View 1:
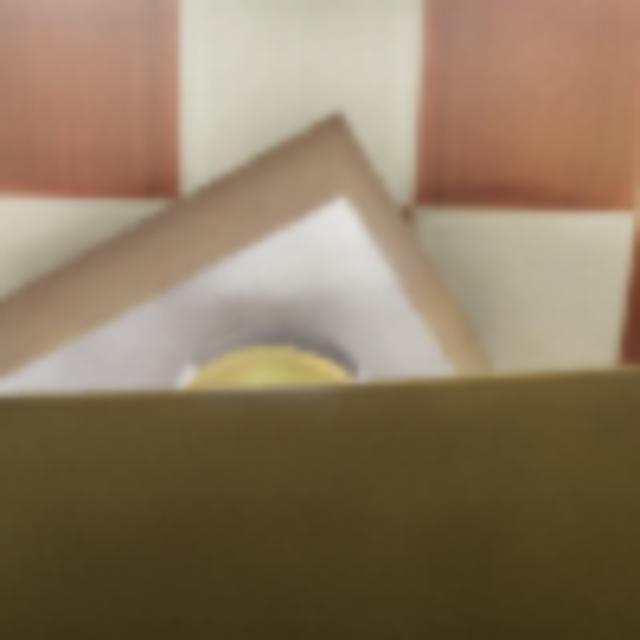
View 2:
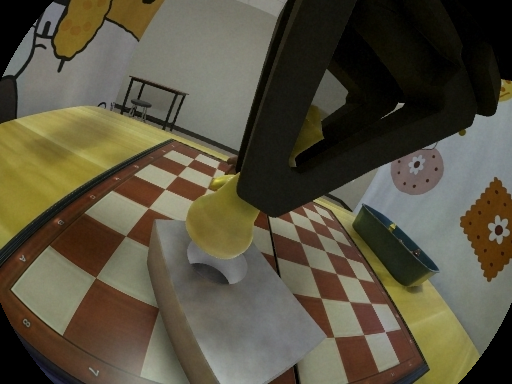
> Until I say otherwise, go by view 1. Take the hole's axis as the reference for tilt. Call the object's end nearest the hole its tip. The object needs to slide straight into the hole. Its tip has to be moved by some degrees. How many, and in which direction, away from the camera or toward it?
12 degrees, away from the camera.
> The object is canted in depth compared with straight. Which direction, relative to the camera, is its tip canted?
Toward the camera
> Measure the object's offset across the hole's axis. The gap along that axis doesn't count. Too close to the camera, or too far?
Too close.
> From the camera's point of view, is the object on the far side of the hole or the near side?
The near side
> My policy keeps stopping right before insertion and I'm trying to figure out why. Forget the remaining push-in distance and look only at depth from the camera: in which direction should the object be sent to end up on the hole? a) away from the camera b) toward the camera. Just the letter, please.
a
